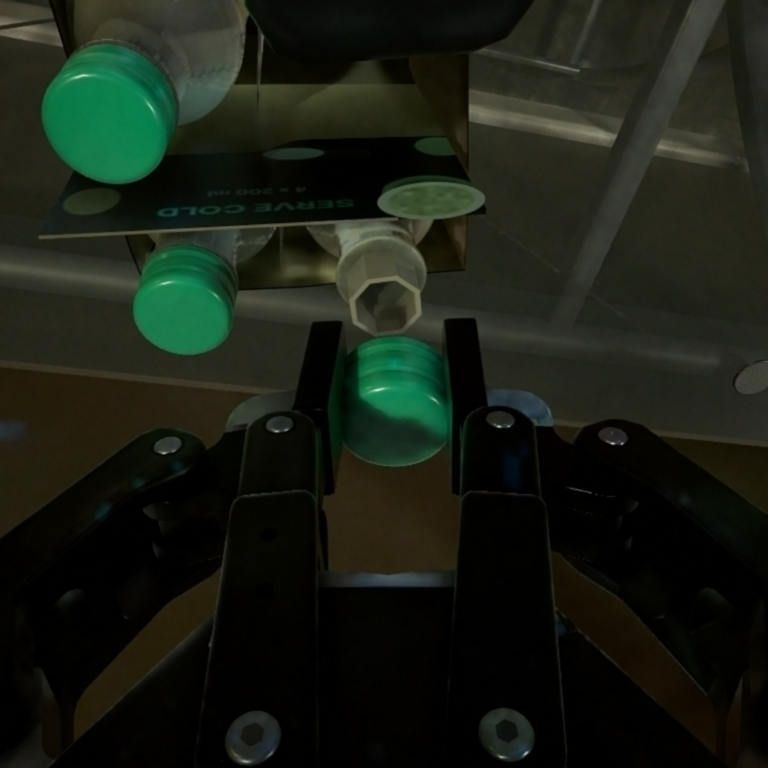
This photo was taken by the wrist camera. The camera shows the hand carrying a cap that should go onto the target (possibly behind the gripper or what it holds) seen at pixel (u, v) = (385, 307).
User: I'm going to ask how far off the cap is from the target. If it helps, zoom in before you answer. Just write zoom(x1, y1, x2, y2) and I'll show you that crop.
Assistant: zoom(250, 240, 520, 510)
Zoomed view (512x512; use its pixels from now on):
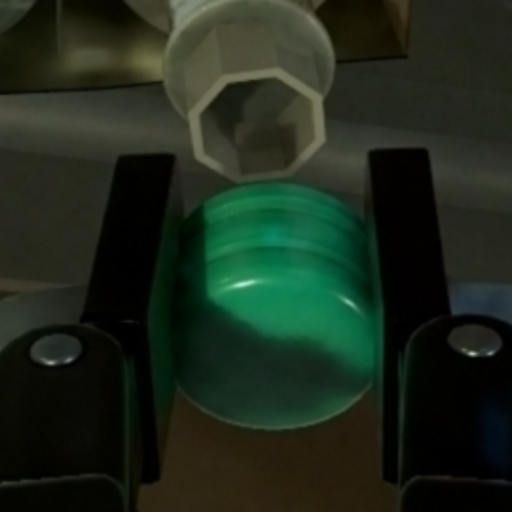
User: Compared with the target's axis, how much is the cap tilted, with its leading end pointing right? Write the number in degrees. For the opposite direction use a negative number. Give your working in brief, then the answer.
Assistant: Leading end at (273, 263)
10 mm back along its center line: (273, 320)
If it were straight, that would be at (281, 320)
The difference has a component of 8.5 px left
At about 8.61 px/mm, that's 8.5 / 8.61 = 1.0 mm
Its back end leans asin(1.0 / 10) = 6° that way, so its leading end points right
=> 6
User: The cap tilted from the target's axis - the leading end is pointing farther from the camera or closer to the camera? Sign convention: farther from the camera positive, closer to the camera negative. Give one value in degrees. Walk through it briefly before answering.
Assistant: If it were straight, the cap would be seen about 41° from end-on
It's seen about 41° from end-on
Its back end leans 41 - 41 = 0°
=> 0
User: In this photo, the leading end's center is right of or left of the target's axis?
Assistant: Left
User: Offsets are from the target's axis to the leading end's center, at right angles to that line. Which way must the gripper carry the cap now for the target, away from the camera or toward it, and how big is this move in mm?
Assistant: Away from the camera, 3.1 mm.
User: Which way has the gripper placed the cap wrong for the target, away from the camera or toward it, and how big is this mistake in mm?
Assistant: Toward the camera, 3.1 mm.
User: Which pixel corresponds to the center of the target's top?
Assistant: (257, 127)
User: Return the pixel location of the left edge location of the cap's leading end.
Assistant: (169, 272)
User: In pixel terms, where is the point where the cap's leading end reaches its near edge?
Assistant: (260, 180)
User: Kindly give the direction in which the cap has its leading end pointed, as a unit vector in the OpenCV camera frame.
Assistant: [0.01, -0.66, 0.75]
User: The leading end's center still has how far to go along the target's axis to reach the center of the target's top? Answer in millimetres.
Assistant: 33.0 mm
